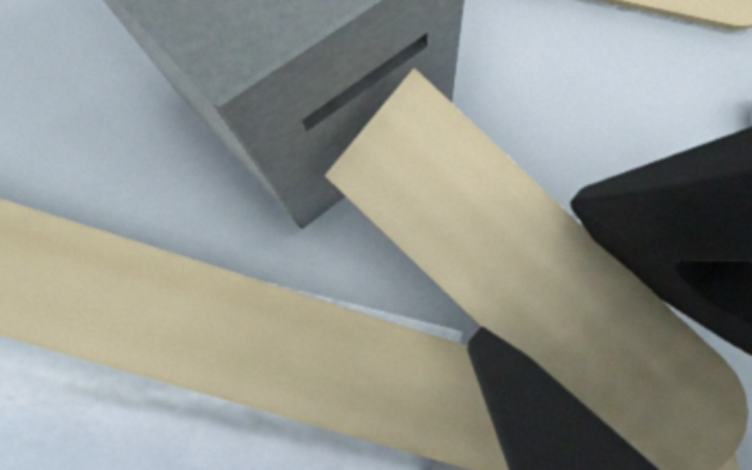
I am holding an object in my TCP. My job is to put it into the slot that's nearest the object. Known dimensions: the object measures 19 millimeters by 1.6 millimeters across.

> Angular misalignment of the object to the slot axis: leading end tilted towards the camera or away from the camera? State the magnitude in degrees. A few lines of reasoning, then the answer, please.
Leading end at (370, 123)
50 mm back along its center line: (640, 380)
If it were straight, that would be at (621, 395)
The difference has a component of 2.0 px towards the camera
At about 1.87 px/mm, that's 2.0 / 1.87 = 1.1 mm
Its rear end leans asin(1.1 / 50) = 1° that way, so its leading end points away from the camera
=> 1 degree away
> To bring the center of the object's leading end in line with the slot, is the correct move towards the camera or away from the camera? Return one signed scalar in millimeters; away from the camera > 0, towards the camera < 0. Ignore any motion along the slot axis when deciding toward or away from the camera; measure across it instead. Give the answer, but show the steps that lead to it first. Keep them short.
Leading end at (370, 123), slot at (368, 81)
Gap along the axis ≈ 3.6 mm
Pushed straight in, it lands at (353, 104)
Its miss has a component of 7.1 px away from the camera
Scale that way ≈ 3.4 px/mm
Offset = 7.1 / 3.4 = 2.1 mm
=> -2.1
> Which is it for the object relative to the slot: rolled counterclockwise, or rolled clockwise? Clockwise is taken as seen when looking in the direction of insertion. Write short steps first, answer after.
Across its leading end, its midline runs from (327, 176) to (415, 69)
Matched to the slot, that would run from (317, 168) to (421, 82)
So it's rolled about 25° counterclockwise
=> Counterclockwise
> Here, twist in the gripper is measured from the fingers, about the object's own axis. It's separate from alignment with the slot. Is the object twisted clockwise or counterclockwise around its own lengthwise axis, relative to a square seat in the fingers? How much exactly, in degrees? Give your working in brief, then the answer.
Across its leading end, its midline runs from (327, 176) to (415, 69)
Square in the fingers, that would run from (319, 171) to (420, 78)
So it's rolled about 18° counterclockwise
=> 18 degrees counterclockwise
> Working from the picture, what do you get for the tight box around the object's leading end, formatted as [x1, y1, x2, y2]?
[324, 68, 417, 176]
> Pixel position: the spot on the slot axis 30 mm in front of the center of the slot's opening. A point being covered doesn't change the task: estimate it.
(521, 247)
